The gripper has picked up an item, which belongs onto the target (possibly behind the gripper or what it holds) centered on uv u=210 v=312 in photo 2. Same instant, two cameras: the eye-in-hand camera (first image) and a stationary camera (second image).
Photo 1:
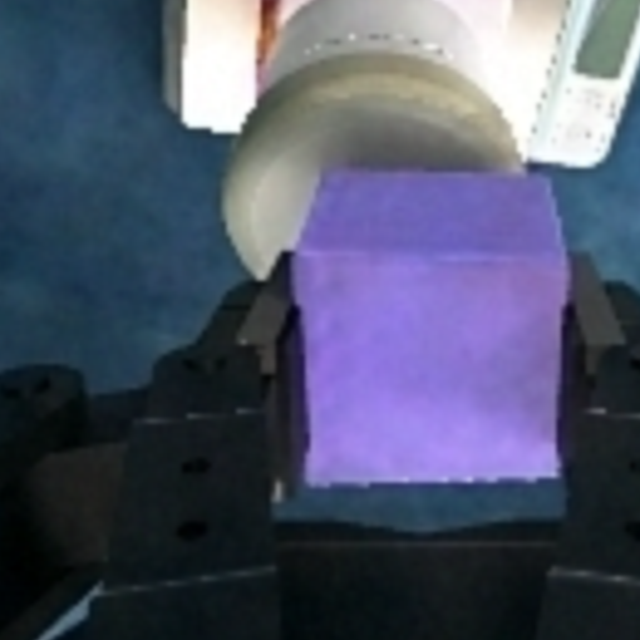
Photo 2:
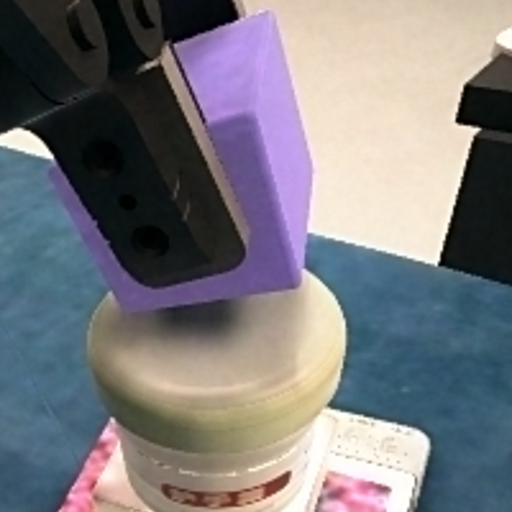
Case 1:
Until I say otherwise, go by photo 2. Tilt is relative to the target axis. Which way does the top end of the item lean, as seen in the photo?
Left

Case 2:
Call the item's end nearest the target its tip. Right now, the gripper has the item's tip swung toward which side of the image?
Right

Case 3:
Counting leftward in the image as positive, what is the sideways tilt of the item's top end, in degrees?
15°

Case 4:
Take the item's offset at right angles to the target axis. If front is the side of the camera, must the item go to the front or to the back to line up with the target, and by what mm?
To the front, 10 mm.

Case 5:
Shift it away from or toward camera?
Toward

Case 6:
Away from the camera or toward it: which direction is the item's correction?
Toward the camera.

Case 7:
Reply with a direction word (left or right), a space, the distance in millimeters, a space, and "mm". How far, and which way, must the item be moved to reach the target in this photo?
left 2 mm
